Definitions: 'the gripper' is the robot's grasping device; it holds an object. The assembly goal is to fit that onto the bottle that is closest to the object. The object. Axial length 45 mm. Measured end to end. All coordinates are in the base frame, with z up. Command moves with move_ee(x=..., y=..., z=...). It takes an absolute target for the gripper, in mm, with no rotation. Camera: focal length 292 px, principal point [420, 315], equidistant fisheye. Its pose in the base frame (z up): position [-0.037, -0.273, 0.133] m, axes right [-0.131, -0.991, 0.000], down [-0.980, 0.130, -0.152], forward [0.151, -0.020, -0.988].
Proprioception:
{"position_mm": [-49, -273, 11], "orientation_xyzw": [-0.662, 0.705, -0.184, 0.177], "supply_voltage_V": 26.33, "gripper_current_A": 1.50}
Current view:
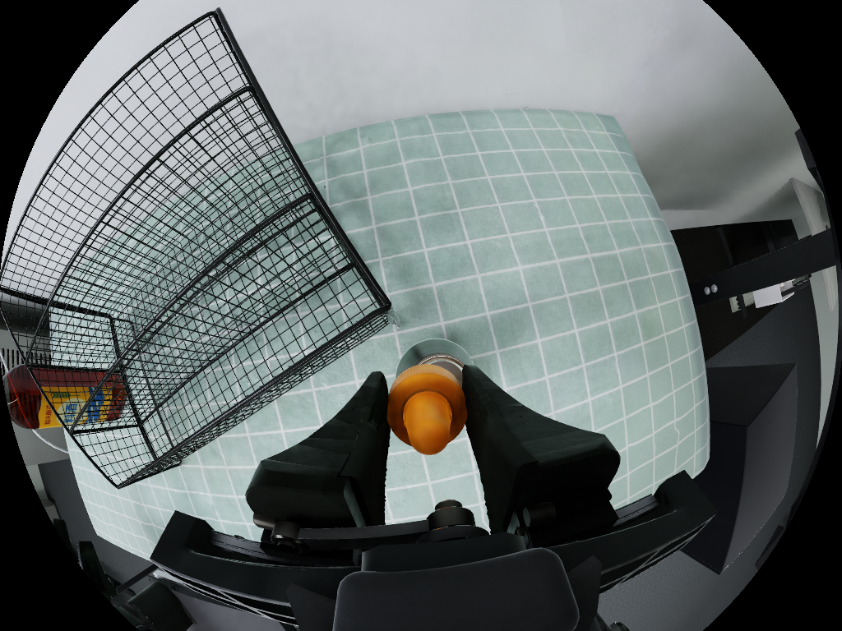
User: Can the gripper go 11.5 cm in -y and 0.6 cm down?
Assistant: move_ee(x=-49, y=-388, z=5)

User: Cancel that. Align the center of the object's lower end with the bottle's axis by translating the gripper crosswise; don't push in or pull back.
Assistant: move_ee(x=-46, y=-282, z=11)

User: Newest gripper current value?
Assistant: 1.50 A
